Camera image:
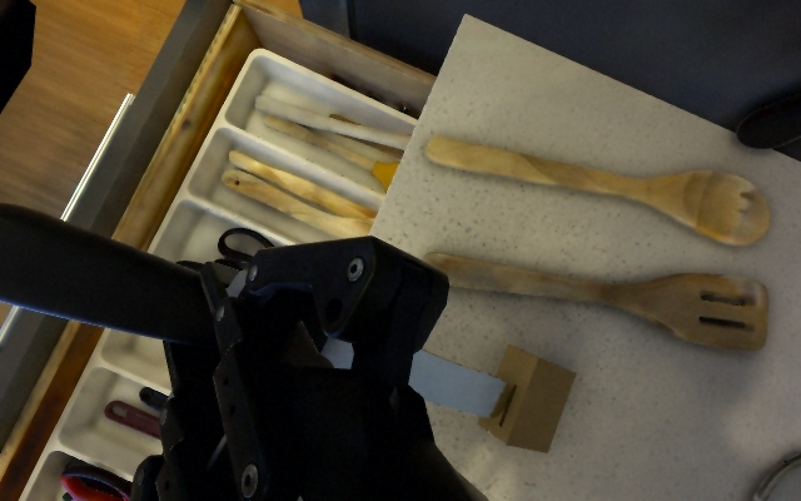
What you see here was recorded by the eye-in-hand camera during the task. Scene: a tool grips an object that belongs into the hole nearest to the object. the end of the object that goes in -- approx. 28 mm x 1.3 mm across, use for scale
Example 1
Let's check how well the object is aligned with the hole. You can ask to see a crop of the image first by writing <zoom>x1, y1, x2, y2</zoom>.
<zoom>380, 321, 560, 501</zoom>
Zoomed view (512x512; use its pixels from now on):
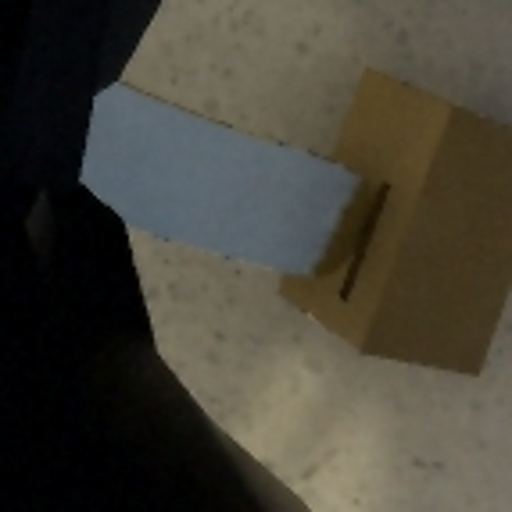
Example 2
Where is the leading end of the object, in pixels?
(364, 232)
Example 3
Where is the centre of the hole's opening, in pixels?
(364, 240)
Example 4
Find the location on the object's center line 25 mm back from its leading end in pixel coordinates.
(296, 213)
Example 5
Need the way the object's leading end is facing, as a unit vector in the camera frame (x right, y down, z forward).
[0.76, 0.38, 0.52]
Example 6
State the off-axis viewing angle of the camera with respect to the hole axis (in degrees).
36.7
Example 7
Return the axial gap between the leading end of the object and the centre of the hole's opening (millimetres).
0.2
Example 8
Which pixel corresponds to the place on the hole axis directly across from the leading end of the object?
(364, 240)
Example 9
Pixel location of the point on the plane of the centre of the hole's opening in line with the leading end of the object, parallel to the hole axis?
(365, 232)
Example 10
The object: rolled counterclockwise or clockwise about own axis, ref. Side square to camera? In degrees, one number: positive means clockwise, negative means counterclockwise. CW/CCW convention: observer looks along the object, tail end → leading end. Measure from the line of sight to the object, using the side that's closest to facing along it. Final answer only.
15.9
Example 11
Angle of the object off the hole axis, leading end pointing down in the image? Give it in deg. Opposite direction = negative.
-0.1
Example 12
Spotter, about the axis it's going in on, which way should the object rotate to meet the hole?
Counterclockwise
